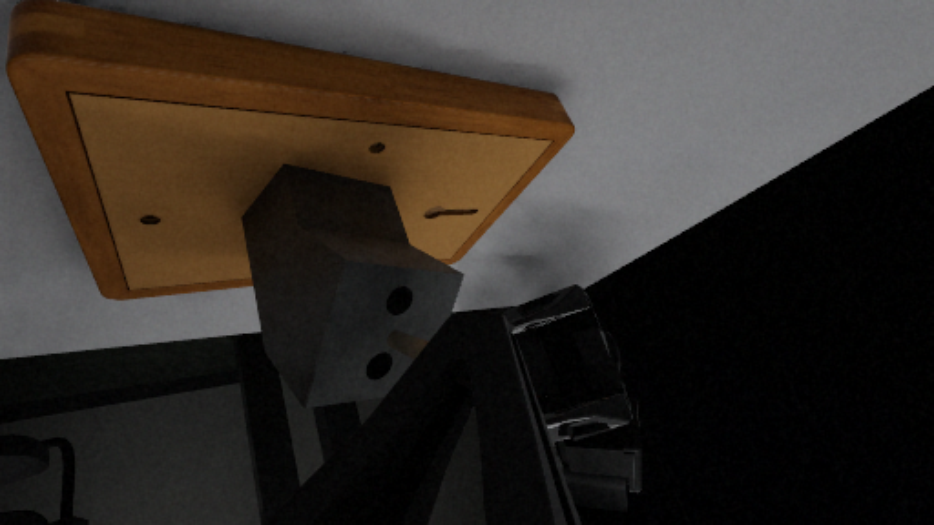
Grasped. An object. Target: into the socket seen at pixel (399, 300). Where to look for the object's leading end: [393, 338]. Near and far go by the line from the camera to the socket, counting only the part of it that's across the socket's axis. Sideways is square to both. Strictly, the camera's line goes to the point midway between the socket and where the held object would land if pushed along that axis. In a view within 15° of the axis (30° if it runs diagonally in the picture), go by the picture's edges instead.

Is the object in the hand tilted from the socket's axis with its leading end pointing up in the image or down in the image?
down
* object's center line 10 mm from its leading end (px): [418, 349]
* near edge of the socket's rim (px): [390, 293]
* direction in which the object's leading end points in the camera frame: [-0.77, -0.18, 0.61]
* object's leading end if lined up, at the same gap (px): [411, 309]
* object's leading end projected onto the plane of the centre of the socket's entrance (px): [382, 328]
